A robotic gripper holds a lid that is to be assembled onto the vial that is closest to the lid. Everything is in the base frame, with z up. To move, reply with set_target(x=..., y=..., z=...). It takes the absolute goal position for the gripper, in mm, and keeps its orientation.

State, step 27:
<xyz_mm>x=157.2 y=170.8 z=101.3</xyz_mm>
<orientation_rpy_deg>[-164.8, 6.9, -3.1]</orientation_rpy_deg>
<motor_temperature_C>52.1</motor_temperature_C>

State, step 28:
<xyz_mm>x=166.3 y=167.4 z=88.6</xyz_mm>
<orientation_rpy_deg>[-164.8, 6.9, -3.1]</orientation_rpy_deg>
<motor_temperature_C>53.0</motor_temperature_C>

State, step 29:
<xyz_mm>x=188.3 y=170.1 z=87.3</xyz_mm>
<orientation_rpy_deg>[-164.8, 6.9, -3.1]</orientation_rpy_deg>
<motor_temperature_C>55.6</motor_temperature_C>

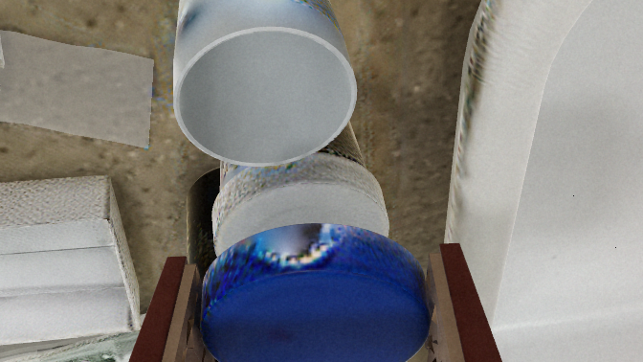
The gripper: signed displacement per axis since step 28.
x=22.0 y=2.7 z=-1.3
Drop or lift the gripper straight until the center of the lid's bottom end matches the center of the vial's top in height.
set_target(x=188.3, y=170.1, z=52.9)
